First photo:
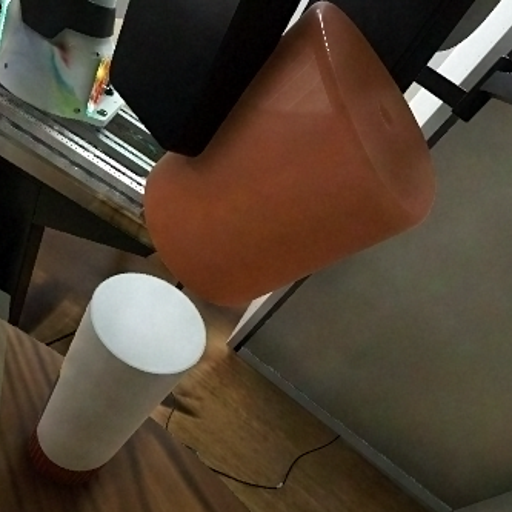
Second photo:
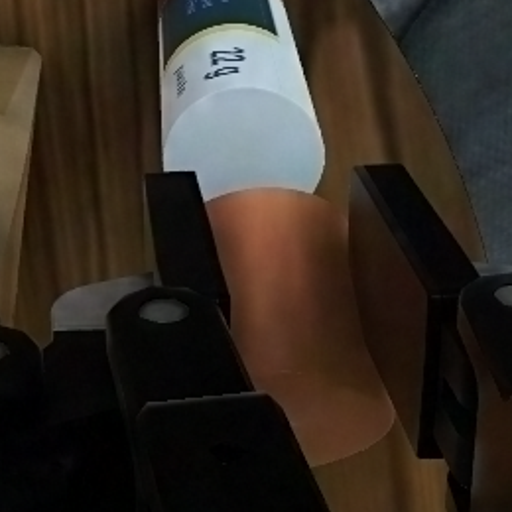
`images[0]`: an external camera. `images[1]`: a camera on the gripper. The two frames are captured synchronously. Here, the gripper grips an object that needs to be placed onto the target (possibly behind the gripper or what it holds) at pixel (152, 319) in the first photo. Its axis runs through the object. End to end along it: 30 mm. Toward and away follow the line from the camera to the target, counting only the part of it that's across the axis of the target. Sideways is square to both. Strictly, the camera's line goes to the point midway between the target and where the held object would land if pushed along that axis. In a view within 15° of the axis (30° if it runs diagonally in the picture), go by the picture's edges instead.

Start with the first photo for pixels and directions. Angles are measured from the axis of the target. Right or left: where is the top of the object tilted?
right

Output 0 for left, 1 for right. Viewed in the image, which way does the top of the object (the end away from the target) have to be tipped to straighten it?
0

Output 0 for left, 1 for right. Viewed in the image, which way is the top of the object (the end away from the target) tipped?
1

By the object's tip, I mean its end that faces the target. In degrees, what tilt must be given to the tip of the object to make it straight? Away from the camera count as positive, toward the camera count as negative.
-11.4°

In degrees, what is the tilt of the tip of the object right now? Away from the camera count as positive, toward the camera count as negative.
+11.4°

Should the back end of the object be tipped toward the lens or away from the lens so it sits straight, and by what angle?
Away from the lens, 11.4°
